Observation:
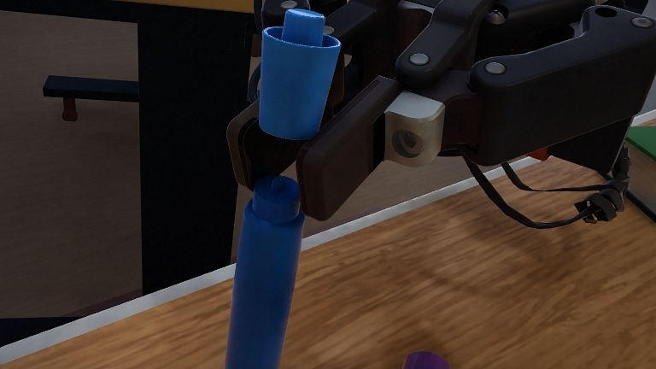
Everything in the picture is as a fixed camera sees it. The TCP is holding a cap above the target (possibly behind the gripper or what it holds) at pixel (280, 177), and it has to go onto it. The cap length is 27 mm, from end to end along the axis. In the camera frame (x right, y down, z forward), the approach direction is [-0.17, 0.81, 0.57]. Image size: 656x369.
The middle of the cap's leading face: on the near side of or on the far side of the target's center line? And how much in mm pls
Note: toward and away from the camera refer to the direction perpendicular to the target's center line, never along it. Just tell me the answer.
0.3 mm to the far side
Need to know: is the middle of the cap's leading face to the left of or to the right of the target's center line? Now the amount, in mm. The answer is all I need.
0.2 mm right
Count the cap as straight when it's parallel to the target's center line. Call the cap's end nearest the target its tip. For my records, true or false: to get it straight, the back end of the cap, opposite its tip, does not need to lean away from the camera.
True
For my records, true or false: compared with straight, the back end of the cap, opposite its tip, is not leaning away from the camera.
False
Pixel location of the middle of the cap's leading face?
(288, 128)
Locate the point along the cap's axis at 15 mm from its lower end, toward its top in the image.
(297, 67)
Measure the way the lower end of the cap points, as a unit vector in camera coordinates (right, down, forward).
[-0.17, 0.89, 0.43]
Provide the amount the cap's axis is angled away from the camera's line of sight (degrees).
69
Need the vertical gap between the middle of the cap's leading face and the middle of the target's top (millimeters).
14.3
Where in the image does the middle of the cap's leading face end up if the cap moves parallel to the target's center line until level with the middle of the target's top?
(281, 177)
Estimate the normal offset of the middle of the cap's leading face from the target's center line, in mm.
0.4
